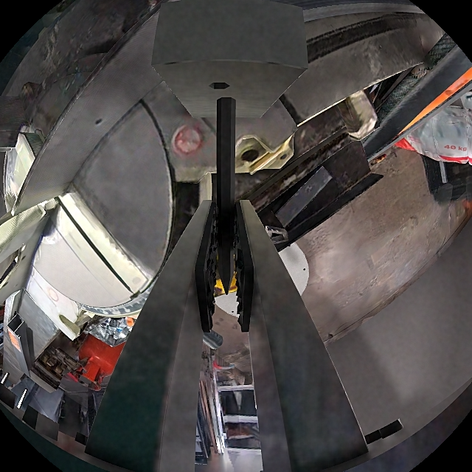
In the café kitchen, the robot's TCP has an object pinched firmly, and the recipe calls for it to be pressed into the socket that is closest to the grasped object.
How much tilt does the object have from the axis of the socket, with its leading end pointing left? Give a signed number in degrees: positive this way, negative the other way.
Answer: 0

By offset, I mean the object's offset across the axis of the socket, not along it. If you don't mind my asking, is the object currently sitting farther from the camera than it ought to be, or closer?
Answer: closer

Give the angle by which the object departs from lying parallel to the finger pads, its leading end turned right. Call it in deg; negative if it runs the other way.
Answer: 0

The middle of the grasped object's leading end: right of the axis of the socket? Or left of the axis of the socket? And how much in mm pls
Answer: right, 3 mm

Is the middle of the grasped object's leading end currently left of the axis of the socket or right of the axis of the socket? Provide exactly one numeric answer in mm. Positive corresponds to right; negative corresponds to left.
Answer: +3

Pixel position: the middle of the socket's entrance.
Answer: (219, 85)

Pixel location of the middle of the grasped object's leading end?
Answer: (226, 99)

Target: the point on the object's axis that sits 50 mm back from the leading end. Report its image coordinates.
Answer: (225, 213)

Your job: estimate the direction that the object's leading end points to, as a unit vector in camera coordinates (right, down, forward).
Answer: [0.01, -0.92, -0.39]

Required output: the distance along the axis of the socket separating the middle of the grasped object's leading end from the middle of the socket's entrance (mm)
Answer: 10 mm

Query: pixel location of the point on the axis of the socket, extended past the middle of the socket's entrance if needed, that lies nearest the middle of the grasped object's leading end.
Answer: (218, 104)

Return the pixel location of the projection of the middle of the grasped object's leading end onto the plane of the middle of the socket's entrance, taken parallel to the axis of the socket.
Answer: (226, 78)
